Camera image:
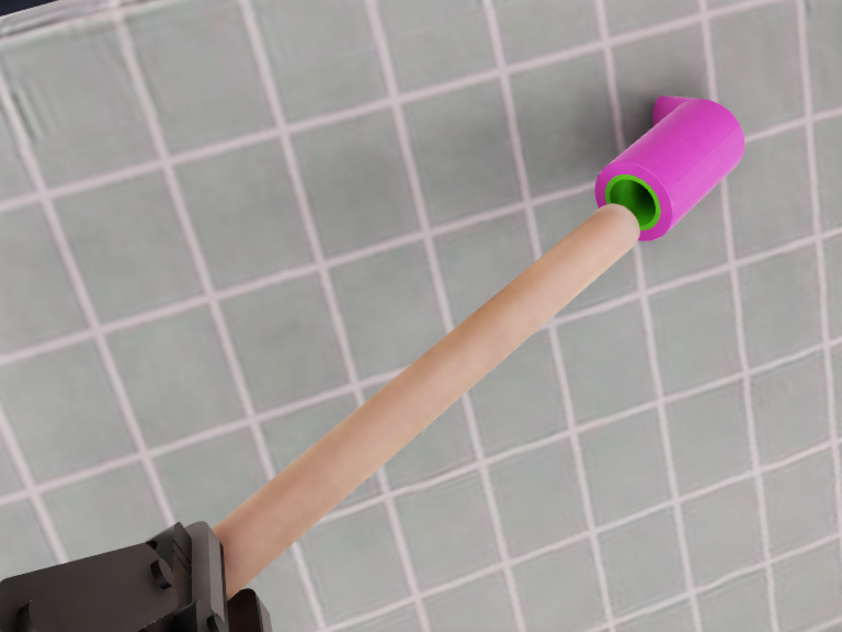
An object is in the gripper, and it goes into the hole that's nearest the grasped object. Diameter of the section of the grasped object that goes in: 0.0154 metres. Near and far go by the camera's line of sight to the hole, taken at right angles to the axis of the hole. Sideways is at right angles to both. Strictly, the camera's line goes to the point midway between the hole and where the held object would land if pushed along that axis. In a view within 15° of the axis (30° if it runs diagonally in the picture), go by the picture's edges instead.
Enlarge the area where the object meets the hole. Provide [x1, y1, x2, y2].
[540, 130, 720, 310]
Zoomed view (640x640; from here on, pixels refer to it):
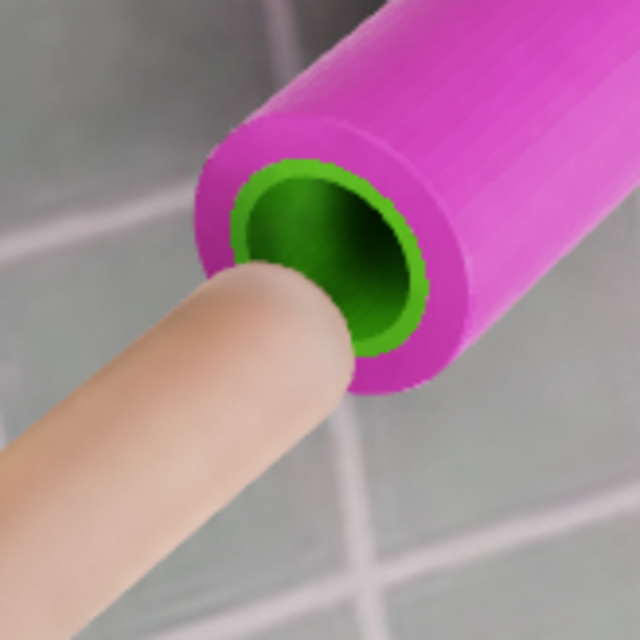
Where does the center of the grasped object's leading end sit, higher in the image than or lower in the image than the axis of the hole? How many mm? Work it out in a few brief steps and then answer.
Leading end at x=299, y=321, hole at x=326, y=259
Gap along the axis ≈ 7.1 mm
Pushed straight in, it lands at x=343, y=281
Its miss has a component of 27.3 px down in the image
Scale that way ≈ 11.53 px/mm
Offset = 27.3 / 11.53 = 2.4 mm
=> lower, 2.4 mm
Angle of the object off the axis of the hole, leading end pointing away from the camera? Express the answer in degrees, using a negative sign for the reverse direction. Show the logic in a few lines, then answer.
Leading end at x=299, y=321
20 mm back along its center line: x=151, y=446
If it were straight, that would be at x=166, y=439
The difference has a component of 17.6 px away from the camera
At about 8.15 px/mm, that's 17.6 / 8.15 = 2.2 mm
Its rear end leans asin(2.2 / 20) = 6° that way, so its leading end points towards the camera
=> -6
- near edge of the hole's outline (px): x=379, y=212
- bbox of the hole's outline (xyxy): [246, 176, 409, 340]
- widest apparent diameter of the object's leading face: 155 px
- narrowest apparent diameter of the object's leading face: 99 px
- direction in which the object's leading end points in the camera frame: [0.71, -0.57, 0.42]
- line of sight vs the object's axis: 51°
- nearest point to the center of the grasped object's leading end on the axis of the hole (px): x=281, y=299
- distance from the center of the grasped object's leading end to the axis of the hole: 2.4 mm
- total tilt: 6°
